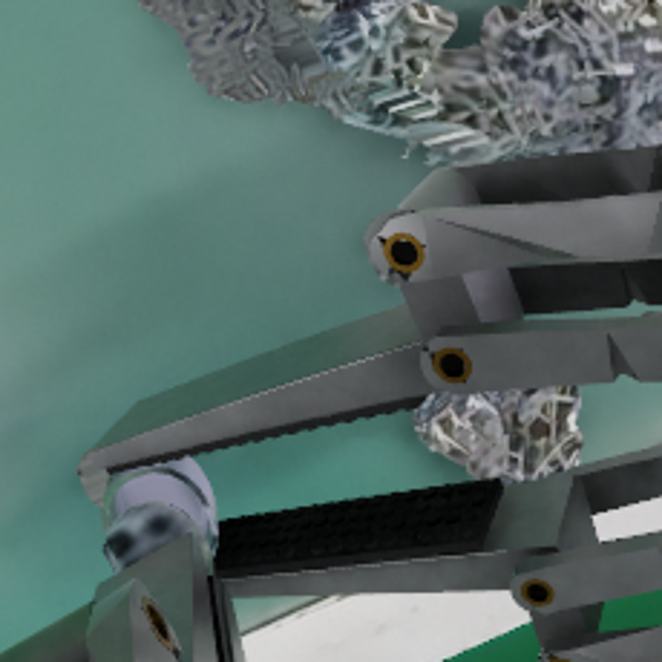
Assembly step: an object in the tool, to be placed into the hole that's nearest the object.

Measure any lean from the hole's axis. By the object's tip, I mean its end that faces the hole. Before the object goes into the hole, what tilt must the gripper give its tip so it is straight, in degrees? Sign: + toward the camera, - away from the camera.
+7°

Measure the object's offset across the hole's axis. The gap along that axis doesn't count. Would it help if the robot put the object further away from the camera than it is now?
No

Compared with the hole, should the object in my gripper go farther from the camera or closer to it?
It should go closer to the camera.
